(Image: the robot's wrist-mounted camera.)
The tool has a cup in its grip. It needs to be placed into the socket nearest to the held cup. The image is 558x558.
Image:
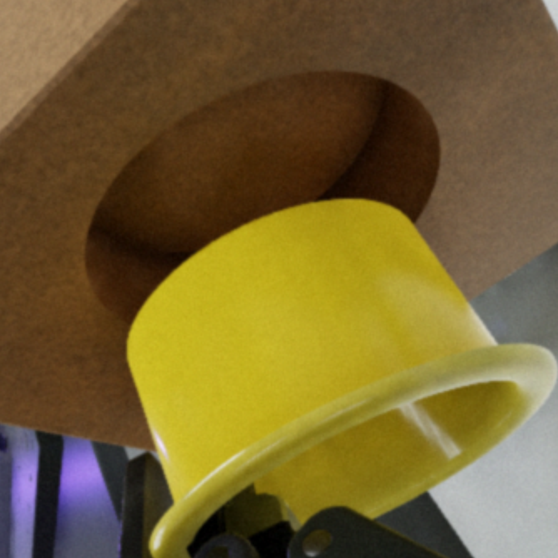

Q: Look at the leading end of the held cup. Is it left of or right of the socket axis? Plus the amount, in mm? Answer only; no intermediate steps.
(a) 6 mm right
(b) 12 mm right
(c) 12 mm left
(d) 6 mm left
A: d

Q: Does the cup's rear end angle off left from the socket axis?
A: No

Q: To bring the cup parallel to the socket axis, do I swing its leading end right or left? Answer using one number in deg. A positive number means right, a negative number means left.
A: +2

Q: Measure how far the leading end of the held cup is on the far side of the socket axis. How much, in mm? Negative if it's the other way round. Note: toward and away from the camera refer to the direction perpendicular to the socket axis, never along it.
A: +20

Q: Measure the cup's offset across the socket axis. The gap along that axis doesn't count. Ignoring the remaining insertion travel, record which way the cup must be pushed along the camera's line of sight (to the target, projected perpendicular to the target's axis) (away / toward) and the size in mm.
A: Toward, 20 mm

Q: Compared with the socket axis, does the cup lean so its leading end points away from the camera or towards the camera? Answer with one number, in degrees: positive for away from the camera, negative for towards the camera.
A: -4

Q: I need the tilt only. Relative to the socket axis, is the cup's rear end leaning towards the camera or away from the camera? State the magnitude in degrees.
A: Away, 4 degrees
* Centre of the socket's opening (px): (269, 226)
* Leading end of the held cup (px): (271, 298)
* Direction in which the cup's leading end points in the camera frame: [-0.38, -0.79, 0.48]
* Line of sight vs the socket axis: 54 degrees
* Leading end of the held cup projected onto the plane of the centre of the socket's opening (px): (265, 285)
